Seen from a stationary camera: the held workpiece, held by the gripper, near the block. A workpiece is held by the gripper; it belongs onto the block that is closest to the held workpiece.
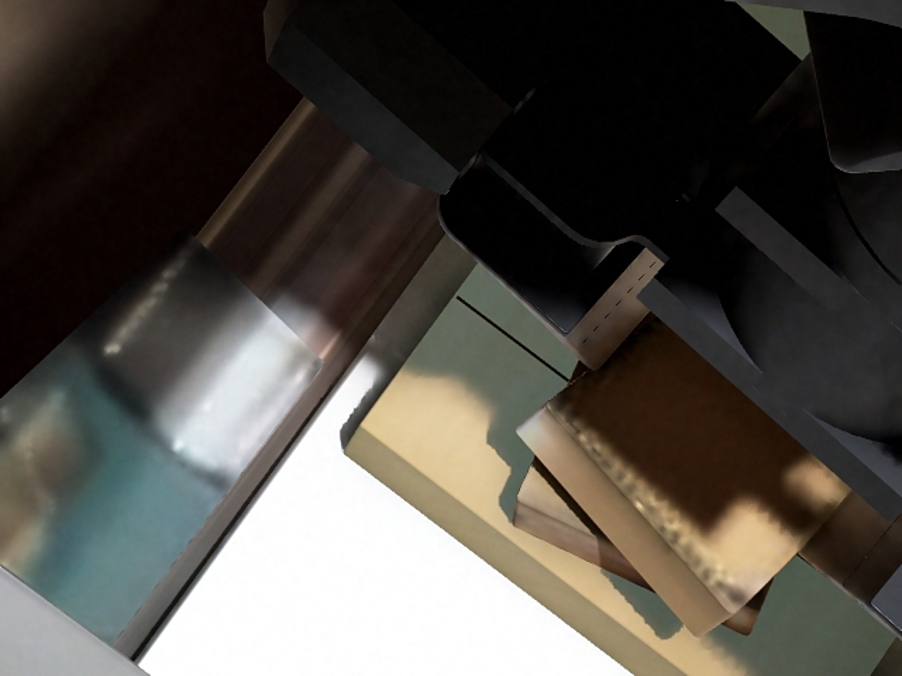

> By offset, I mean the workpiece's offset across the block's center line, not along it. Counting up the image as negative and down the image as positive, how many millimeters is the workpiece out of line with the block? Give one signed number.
+3.9 mm
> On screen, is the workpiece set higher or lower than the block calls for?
lower
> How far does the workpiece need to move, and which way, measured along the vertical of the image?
3.9 mm toward the top
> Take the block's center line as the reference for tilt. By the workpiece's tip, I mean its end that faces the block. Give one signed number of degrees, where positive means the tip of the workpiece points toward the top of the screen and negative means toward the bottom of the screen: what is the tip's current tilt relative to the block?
-2
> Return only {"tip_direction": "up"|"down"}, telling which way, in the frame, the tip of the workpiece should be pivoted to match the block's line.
{"tip_direction": "up"}
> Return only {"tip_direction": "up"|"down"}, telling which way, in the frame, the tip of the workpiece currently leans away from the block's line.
{"tip_direction": "down"}
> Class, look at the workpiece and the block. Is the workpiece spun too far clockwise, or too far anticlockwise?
clockwise
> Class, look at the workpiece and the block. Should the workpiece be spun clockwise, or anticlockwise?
anticlockwise
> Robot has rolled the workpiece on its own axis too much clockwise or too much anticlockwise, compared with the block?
clockwise
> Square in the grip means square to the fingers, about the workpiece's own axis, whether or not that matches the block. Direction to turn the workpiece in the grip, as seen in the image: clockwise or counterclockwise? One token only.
counterclockwise
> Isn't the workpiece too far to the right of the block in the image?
Yes
